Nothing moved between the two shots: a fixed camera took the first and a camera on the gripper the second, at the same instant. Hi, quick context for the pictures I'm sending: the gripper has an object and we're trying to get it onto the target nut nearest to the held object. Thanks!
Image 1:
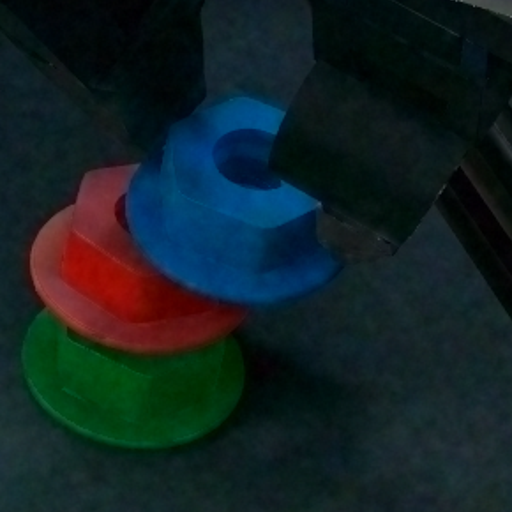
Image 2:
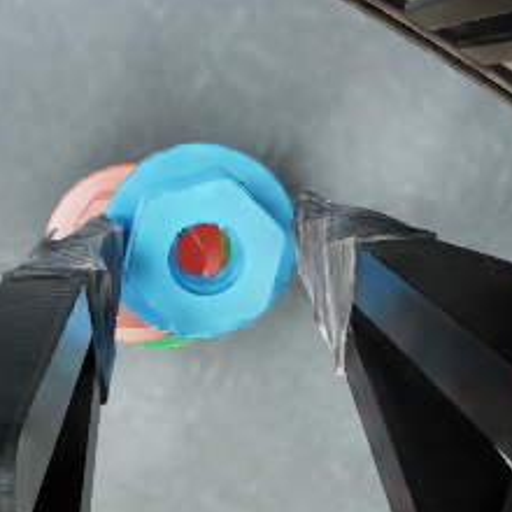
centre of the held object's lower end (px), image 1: (241, 219)
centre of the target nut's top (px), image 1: (156, 214)
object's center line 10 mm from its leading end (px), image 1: (252, 172)
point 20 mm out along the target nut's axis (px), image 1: (177, 112)
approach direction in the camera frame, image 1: [-0.25, 0.74, 0.63]
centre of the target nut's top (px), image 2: (132, 264)
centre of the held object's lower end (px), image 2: (199, 240)
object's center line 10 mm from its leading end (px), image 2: (204, 254)
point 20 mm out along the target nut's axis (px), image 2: (131, 287)
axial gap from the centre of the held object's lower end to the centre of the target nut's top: 4.1 mm
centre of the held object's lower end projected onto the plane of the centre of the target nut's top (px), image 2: (197, 237)
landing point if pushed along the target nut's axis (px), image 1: (236, 239)
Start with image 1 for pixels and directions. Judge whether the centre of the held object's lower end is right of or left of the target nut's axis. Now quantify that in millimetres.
12.5 mm right
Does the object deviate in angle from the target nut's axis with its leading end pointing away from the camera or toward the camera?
away
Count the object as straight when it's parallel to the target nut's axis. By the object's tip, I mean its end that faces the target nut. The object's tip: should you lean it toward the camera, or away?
toward
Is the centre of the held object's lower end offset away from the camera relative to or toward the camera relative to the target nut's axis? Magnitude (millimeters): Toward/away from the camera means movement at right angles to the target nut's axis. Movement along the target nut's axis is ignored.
1.6 mm toward
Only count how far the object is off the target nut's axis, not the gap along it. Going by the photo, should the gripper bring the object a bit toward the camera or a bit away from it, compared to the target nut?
A bit away from the camera, 1.6 mm.
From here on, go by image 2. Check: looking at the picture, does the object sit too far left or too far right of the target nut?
Too far right
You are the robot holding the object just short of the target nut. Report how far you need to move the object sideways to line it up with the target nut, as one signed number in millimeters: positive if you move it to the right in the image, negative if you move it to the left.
-11.6 mm
